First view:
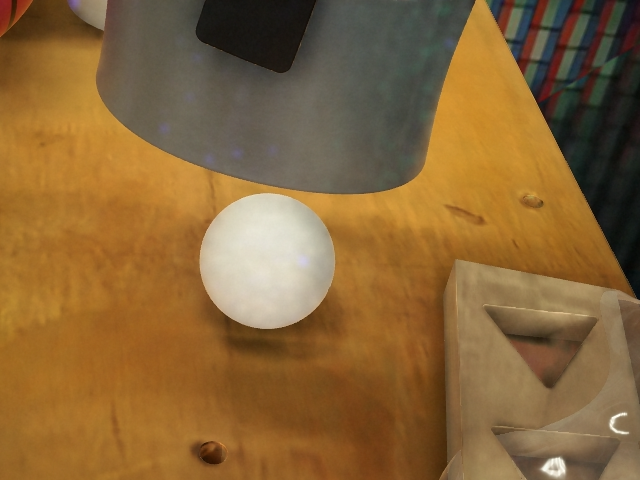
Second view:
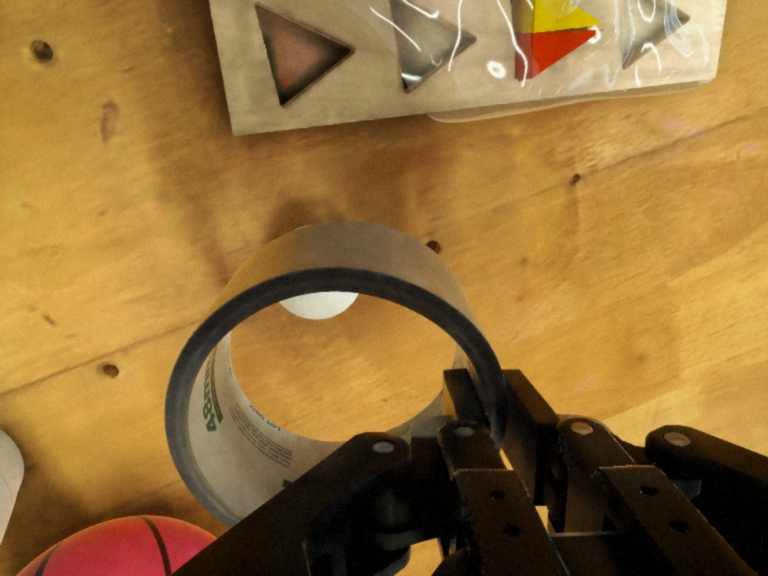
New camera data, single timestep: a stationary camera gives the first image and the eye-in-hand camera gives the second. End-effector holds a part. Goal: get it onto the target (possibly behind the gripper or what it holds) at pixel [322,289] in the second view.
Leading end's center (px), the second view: [341, 346]

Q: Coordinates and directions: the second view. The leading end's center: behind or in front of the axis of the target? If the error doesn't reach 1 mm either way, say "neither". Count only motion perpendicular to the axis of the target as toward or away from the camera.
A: Behind
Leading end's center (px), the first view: [264, 111]
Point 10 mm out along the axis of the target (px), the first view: [283, 181]
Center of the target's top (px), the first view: [277, 209]

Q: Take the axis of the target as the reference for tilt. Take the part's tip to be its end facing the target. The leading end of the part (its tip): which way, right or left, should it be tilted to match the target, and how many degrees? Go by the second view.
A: Left, 11°

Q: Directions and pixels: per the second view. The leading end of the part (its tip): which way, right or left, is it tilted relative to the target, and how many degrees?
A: Right, 11°
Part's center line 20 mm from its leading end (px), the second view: [338, 374]
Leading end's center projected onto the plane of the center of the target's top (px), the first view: [247, 206]
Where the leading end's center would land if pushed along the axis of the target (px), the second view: [328, 308]

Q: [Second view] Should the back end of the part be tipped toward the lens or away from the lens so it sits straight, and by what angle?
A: Away from the lens, 6°

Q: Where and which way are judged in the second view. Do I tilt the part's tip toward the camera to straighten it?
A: Yes.
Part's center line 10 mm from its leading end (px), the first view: [272, 76]
